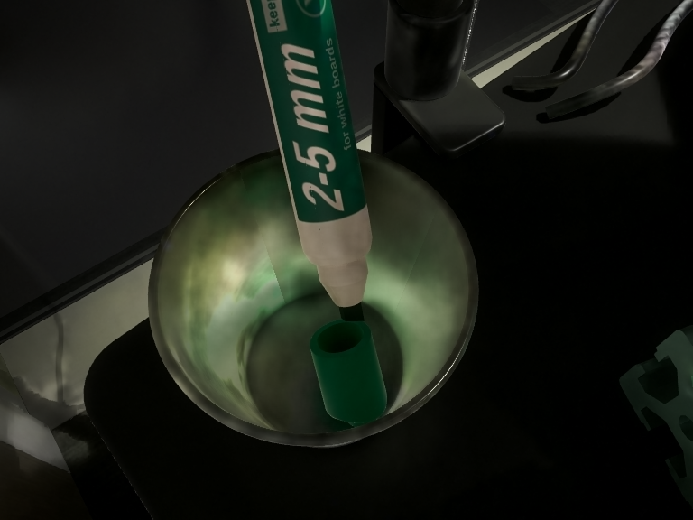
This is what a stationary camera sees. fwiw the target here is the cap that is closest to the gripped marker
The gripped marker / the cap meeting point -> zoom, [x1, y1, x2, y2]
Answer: [250, 200, 460, 410]
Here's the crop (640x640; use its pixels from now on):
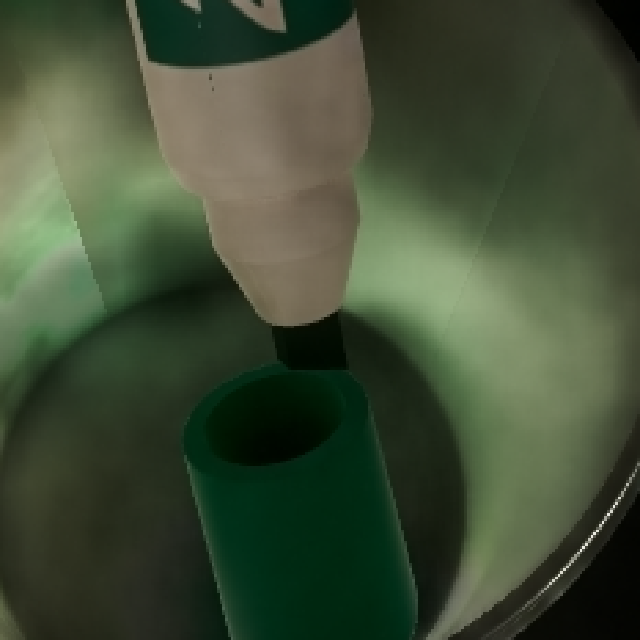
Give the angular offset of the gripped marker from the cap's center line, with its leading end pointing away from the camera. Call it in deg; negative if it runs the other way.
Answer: -6
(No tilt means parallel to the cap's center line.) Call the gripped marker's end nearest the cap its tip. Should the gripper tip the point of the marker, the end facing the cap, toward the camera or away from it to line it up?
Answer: Away from it
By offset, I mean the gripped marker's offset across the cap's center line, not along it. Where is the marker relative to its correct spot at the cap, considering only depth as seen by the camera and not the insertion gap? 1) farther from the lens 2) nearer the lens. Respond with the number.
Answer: 2
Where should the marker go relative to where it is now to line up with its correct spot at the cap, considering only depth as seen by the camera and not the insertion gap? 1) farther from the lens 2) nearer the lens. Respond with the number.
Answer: 1
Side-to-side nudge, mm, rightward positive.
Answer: -4.9 mm
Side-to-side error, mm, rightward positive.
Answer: 4.9 mm
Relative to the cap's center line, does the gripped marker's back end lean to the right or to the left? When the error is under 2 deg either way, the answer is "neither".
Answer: Right
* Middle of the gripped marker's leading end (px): (321, 371)
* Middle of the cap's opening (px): (274, 418)
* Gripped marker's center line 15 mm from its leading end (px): (289, 208)
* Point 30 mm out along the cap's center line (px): (187, 114)
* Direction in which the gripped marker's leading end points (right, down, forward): [0.18, 0.90, 0.40]
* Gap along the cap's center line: 5.6 mm
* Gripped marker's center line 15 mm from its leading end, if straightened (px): (281, 219)
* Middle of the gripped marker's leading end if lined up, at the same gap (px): (259, 365)
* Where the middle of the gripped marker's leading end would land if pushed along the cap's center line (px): (336, 425)
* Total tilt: 7 deg
